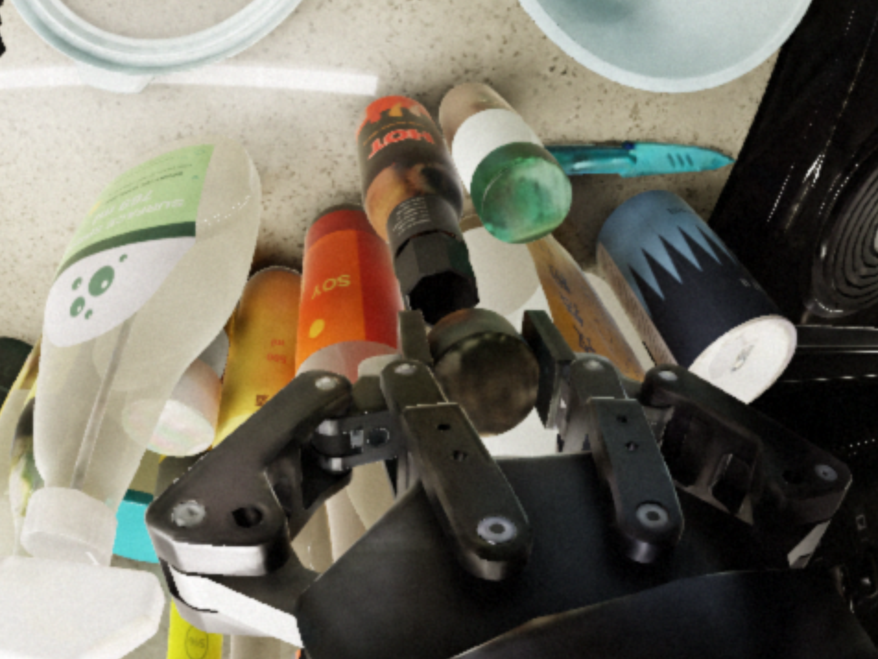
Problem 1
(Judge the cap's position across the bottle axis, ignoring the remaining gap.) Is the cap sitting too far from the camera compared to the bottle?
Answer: Yes

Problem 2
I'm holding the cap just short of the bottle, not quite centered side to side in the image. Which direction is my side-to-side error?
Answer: Rightward.

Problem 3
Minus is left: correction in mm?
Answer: -4.7 mm

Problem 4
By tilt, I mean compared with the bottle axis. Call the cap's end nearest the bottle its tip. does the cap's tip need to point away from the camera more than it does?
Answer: no

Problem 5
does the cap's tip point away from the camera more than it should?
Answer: yes
